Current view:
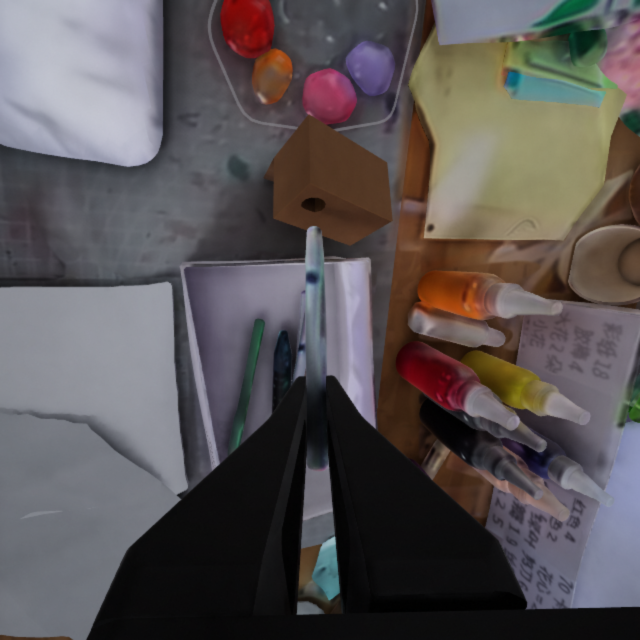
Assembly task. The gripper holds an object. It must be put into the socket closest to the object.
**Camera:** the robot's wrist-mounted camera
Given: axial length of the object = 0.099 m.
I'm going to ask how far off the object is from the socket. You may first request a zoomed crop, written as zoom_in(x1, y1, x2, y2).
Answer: zoom_in(220, 170, 370, 320)
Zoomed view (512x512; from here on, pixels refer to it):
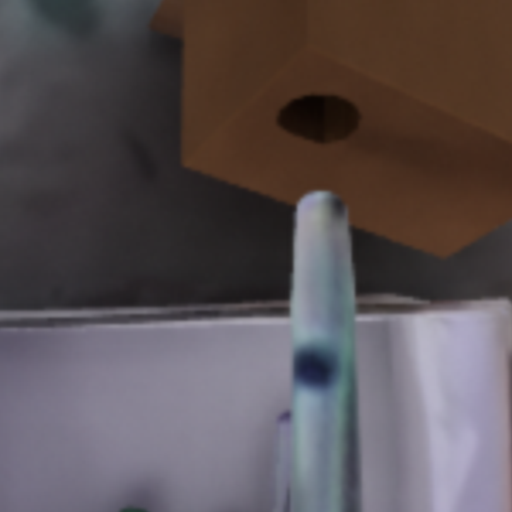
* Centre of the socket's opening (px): [318, 120]
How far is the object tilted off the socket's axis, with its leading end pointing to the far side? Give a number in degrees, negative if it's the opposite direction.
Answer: +4.1
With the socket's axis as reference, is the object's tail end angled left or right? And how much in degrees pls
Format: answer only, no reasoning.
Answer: Left, 0.4°
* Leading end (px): [321, 199]
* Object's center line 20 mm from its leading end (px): [323, 336]
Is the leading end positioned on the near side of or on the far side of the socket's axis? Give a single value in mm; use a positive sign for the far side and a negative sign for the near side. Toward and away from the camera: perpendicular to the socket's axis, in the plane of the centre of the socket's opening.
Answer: -0.2
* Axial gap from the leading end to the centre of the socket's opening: 12.0 mm
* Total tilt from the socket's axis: 4.1°
